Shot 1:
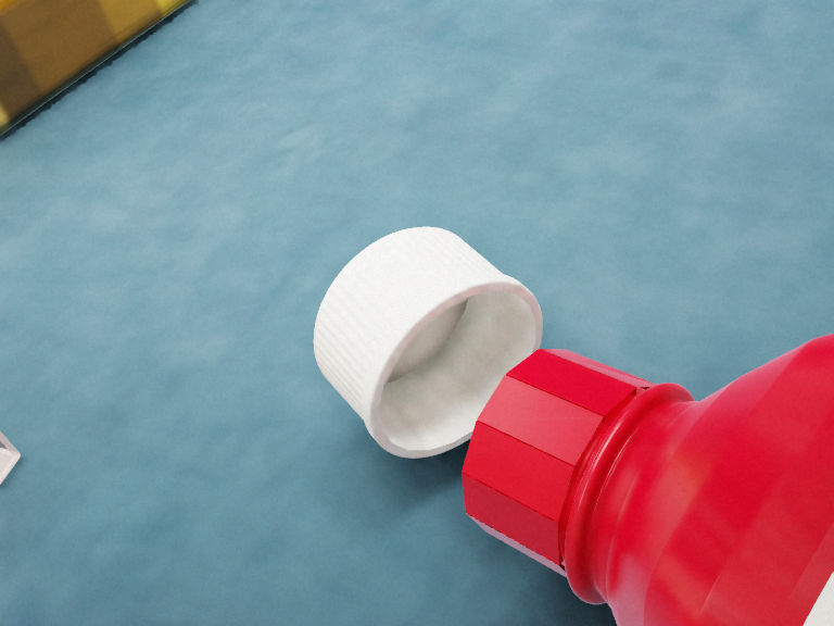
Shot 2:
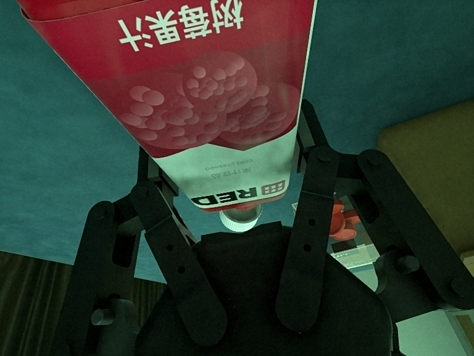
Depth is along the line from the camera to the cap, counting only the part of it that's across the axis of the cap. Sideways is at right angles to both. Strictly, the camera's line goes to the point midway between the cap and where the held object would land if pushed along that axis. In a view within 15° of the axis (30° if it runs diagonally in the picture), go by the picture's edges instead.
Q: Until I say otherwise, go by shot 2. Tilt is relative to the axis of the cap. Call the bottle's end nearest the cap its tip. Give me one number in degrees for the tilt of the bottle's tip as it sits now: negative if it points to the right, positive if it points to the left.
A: -11°
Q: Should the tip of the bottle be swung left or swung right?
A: It should be swung left.
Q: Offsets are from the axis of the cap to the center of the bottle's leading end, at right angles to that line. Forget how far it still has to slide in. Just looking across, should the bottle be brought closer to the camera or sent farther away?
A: closer
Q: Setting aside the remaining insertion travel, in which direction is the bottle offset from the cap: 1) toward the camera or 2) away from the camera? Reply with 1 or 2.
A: 2
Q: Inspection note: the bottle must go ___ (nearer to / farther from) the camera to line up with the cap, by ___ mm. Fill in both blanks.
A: Nearer to, 1.4 mm
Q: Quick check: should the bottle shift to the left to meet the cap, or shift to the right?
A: It should shift to the right.
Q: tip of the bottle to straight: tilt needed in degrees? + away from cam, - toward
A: -13°
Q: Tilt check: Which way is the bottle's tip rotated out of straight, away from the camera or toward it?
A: The tip is rotated 13° away from the camera.
